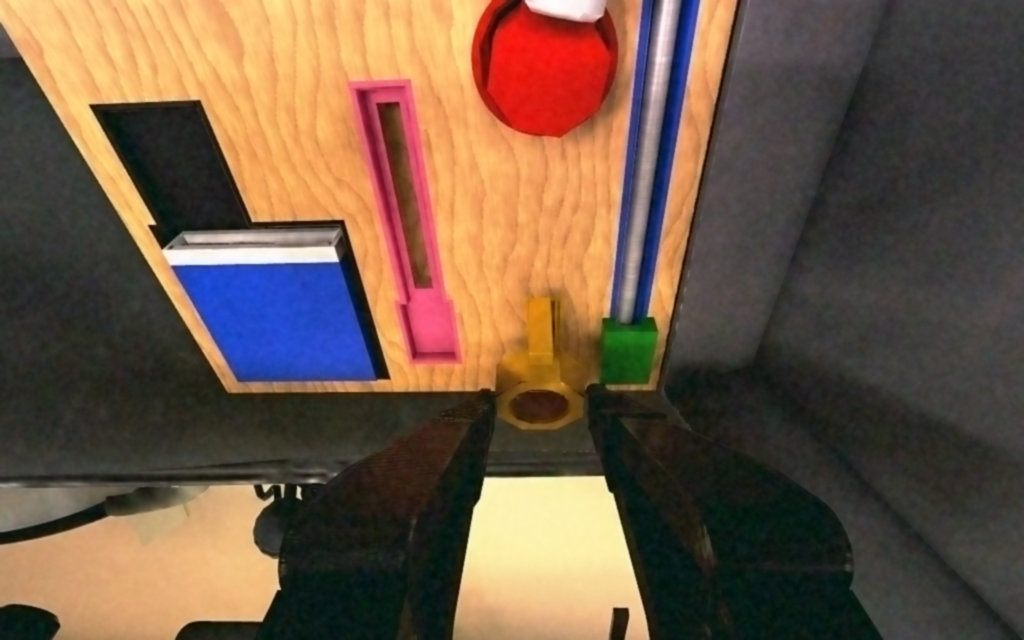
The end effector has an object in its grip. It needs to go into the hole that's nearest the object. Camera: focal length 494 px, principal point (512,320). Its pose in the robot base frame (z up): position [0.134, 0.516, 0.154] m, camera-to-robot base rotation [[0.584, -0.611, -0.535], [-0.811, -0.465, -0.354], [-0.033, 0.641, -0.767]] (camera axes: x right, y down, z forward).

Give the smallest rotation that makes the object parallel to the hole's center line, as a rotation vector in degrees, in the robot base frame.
[-5, 6, 0]

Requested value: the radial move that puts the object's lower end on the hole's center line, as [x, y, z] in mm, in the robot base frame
[-9.4, -10.7, 0.0]

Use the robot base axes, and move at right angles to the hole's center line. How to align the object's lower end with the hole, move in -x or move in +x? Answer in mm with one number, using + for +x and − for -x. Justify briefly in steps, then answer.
Move right ≈ 2.5 mm, along [0.63, -0.78, 0.00]
Move away from the camera ≈ 14.1 mm, along [-0.78, -0.63, 0.00]
x: 2.5 × 0.63 + 14.1 × -0.78 = -9.4 mm
=> -9.4

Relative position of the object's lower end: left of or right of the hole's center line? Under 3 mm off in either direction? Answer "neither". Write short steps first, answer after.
Leading end at (538,335), hole at (545,343)
Gap along the axis ≈ 11.1 mm
Pushed straight in, it lands at (537,314)
Its miss has a component of 6.8 px left
Scale that way ≈ 2.79 px/mm
Offset = 6.8 / 2.79 = 2.4 mm
=> neither

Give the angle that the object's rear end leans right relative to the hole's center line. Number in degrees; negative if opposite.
0

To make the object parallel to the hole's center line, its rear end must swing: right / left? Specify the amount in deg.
0°

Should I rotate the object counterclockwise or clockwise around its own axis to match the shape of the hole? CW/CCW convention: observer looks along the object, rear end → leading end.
Counterclockwise

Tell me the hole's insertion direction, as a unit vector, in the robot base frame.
[0.00, 0.00, -1.00]

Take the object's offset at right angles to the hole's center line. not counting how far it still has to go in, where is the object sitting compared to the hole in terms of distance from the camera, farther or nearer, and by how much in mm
nearer, 14.1 mm

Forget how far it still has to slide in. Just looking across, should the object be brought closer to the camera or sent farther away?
farther away

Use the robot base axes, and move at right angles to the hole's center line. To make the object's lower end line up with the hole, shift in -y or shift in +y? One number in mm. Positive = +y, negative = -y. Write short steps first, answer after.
Move right ≈ 2.5 mm, along [0.63, -0.78, 0.00]
Move away from the camera ≈ 14.1 mm, along [-0.78, -0.63, 0.00]
y: 2.5 × -0.78 + 14.1 × -0.63 = -10.8 mm
=> -10.8

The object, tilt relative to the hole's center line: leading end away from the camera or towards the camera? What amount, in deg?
8° towards

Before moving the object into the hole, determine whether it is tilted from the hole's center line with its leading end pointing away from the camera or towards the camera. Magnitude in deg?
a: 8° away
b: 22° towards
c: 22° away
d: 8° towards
d

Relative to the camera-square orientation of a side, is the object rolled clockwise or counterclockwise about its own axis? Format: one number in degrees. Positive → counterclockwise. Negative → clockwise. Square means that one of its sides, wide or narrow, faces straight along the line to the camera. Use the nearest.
-2

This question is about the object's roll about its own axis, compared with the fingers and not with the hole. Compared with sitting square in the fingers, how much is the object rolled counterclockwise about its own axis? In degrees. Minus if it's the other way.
-1
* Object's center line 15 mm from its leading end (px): (538,371)
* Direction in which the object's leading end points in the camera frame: [0.02, -0.74, 0.67]
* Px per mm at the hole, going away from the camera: 2.0
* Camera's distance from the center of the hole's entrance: 18.2 cm
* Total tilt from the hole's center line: 8°
